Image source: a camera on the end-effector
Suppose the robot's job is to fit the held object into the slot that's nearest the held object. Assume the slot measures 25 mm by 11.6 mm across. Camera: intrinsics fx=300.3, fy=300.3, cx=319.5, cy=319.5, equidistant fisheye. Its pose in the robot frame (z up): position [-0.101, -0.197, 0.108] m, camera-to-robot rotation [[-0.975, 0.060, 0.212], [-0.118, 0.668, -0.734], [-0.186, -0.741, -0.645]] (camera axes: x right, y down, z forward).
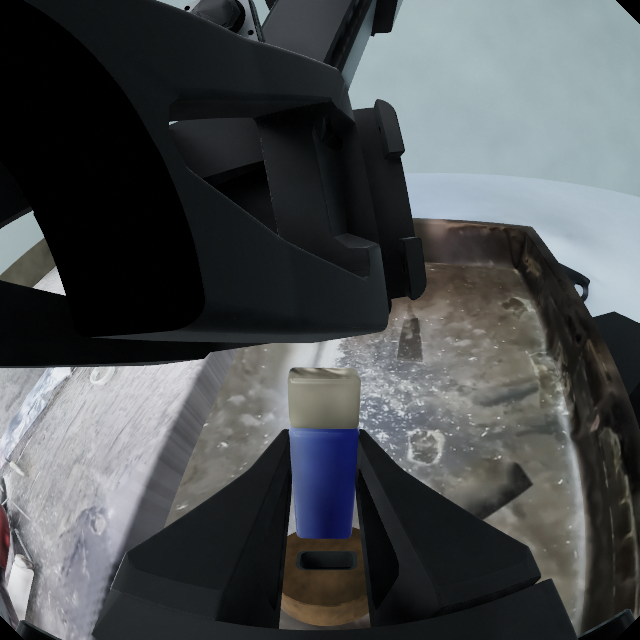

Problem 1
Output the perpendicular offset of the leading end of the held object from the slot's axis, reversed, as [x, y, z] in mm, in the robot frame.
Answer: [-0.8, 2.3, 1.8]

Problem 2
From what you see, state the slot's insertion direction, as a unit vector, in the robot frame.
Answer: [0.00, 0.62, -0.78]

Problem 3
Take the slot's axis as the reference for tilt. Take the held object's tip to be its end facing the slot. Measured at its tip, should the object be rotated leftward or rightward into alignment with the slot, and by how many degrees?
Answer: Rightward, 4°

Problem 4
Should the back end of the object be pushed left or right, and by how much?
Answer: Left, 4°

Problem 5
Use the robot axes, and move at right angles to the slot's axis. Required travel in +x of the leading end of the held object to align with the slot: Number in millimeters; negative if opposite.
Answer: -0.8

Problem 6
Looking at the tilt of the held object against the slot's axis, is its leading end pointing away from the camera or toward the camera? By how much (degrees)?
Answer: Away, 9°

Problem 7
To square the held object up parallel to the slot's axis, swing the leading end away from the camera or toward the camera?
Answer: Toward

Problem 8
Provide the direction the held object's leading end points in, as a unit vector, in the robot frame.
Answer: [0.11, 0.51, -0.85]

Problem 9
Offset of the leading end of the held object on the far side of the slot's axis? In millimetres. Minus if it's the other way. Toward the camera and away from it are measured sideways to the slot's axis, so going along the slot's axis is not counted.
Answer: +3.1
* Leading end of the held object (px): (323, 532)
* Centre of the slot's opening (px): (326, 560)
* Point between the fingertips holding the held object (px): (323, 442)
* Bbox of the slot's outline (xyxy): [299, 551, 353, 569]
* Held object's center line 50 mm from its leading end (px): (325, 447)
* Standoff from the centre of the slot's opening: 17.2 mm
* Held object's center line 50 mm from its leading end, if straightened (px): (315, 437)
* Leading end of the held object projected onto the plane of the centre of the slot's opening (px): (326, 556)
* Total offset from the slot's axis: 3.1 mm
